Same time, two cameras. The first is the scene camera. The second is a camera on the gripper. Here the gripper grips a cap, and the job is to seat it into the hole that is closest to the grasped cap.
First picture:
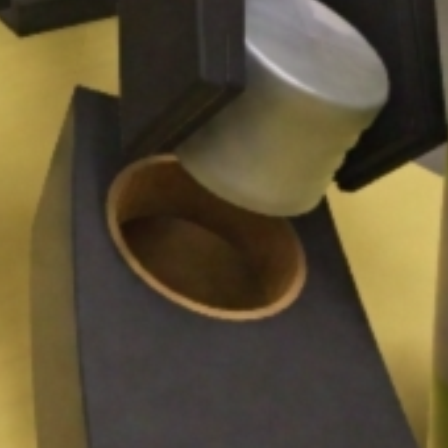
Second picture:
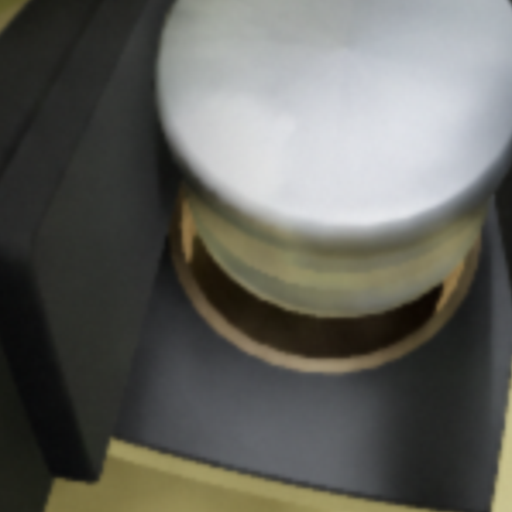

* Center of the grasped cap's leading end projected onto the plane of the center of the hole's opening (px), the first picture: (205, 224)
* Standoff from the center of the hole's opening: 15.8 mm
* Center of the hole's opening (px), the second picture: (326, 220)
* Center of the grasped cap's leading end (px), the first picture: (240, 152)
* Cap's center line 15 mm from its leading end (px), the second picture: (342, 99)
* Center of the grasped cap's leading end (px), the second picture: (338, 176)
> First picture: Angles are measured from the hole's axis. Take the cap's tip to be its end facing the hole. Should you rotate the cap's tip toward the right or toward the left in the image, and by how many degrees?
Toward the right, 3°
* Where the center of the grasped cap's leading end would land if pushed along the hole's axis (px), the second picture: (326, 234)
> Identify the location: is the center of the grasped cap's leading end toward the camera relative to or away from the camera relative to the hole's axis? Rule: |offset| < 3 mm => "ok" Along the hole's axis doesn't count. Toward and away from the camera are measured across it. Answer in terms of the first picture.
ok
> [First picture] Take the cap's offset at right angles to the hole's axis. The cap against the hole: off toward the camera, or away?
away
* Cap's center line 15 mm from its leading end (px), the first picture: (285, 76)
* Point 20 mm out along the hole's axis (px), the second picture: (341, 141)
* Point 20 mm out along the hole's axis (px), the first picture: (254, 138)
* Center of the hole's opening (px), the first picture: (209, 231)
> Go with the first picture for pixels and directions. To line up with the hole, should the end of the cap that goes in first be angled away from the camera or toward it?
away
